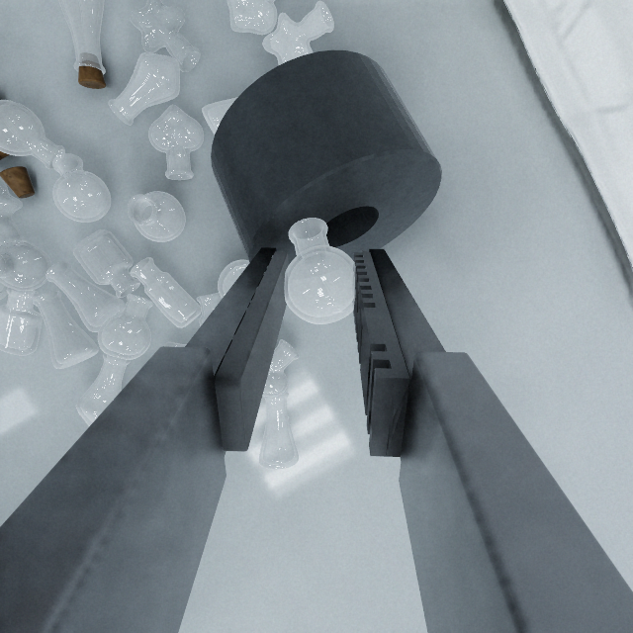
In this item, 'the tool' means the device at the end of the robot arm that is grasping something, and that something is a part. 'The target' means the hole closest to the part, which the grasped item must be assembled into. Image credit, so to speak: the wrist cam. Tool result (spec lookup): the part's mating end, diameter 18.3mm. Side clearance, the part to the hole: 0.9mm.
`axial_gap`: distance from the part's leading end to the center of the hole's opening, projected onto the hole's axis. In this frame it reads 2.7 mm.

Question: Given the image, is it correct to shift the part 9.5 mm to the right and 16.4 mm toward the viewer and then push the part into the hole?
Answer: Not yet. That move goes the wrong way. Tilt the part's back end 8° to the right and 7° away from the viewer, pivoting on its leading end. Move the part 9.5 mm to the right and 16.4 mm away from the viewer. Then push it straight in.
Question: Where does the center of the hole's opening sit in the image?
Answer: (346,228)
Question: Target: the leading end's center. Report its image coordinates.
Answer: (307,228)
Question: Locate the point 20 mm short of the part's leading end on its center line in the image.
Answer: (326,301)
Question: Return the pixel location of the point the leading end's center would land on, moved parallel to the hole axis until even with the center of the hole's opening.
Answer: (303,220)
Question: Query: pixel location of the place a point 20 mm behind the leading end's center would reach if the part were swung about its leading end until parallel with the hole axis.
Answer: (339,299)
